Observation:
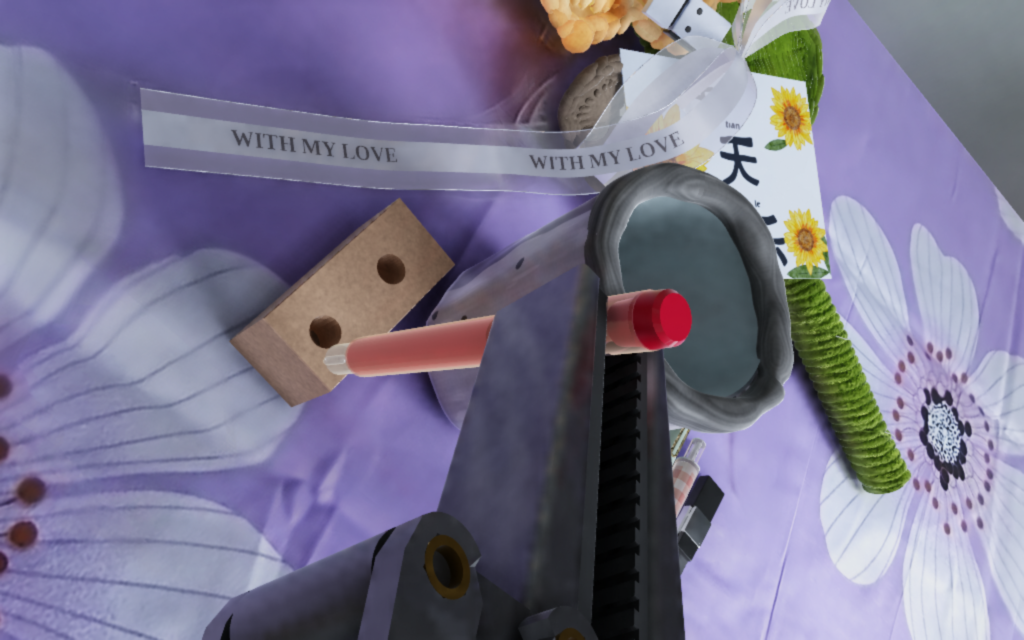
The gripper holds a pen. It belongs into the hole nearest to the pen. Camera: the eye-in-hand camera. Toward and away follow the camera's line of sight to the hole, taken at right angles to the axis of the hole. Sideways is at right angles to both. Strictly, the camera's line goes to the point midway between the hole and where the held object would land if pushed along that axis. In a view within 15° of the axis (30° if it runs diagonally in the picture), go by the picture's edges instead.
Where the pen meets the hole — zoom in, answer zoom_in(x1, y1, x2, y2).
zoom_in(250, 270, 420, 440)
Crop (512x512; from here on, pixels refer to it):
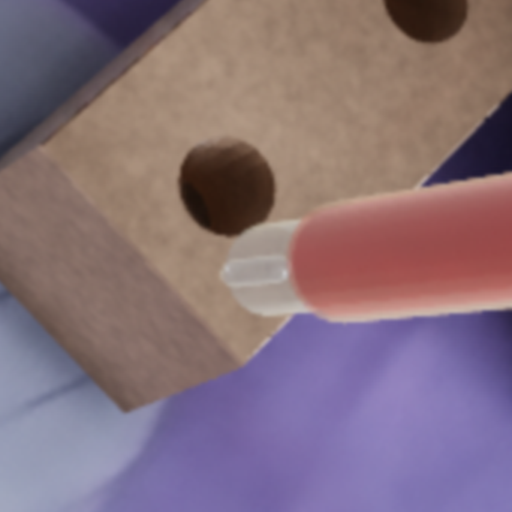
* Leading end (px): (228, 274)
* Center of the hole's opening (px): (227, 186)
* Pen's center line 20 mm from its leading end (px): (336, 260)
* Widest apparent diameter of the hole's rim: 103 px
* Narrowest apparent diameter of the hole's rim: 93 px
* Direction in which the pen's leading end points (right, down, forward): [-0.63, 0.10, 0.77]
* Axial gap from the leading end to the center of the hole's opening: 2.5 mm
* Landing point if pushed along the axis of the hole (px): (217, 279)
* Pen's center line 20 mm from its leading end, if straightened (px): (321, 230)
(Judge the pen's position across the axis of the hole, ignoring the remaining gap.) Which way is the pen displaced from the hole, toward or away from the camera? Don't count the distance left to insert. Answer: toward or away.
toward
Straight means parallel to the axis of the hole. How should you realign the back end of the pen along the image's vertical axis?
Tilt it up
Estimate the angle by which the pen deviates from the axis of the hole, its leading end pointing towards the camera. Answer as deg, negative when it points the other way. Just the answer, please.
0
